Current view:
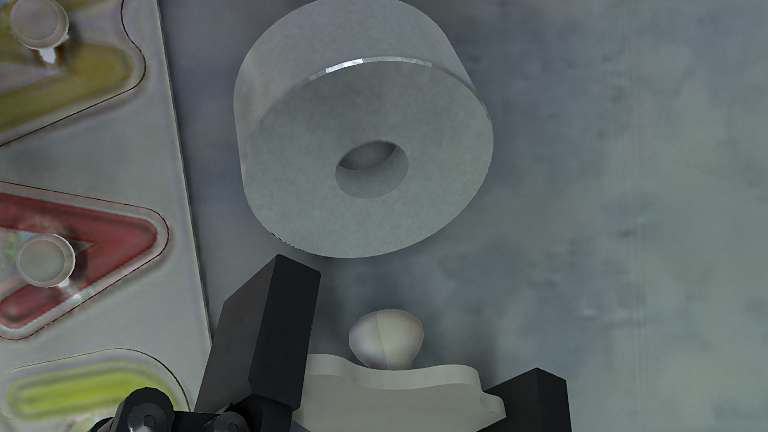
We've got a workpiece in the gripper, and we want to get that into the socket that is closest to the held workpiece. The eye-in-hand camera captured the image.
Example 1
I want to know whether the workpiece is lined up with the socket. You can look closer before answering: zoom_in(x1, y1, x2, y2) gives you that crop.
zoom_in(130, 60, 500, 430)
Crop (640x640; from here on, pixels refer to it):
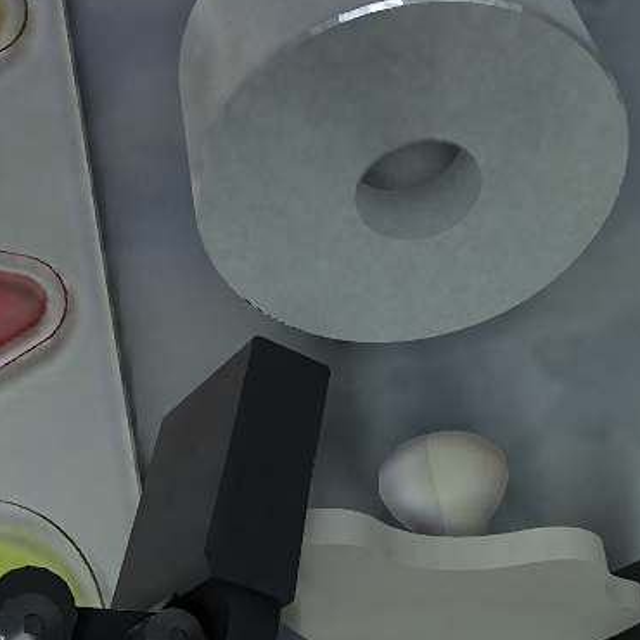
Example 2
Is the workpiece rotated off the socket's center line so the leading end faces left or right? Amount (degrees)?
Right, 7°
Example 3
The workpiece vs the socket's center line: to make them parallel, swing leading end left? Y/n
Yes
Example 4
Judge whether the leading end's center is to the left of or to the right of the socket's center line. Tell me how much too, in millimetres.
Left, 5.8 mm
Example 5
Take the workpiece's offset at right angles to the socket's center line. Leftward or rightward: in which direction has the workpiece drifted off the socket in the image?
Leftward
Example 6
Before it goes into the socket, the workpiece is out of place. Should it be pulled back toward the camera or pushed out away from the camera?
Pulled back
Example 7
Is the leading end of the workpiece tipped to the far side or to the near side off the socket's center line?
Near side
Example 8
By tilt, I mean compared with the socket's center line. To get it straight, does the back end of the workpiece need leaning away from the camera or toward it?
Toward the camera
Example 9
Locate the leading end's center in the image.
(438, 445)
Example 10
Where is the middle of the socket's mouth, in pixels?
(418, 191)
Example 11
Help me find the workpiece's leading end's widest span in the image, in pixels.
109 px
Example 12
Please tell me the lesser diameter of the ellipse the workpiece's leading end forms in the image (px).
48 px
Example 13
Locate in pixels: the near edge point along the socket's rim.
(405, 142)
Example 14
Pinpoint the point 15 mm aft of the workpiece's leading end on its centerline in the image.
(460, 594)
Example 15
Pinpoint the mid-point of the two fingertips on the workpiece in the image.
(473, 526)
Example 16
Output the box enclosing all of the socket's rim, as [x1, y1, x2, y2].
[354, 138, 482, 240]
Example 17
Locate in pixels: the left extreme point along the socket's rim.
(356, 210)
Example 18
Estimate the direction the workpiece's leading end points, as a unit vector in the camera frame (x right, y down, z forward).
[-0.13, -0.82, 0.55]
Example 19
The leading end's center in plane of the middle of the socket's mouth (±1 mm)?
No
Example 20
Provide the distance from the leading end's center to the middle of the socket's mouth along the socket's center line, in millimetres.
34.3 mm
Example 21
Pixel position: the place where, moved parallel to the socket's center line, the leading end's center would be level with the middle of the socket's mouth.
(374, 217)
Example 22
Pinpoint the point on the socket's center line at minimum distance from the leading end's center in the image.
(492, 416)
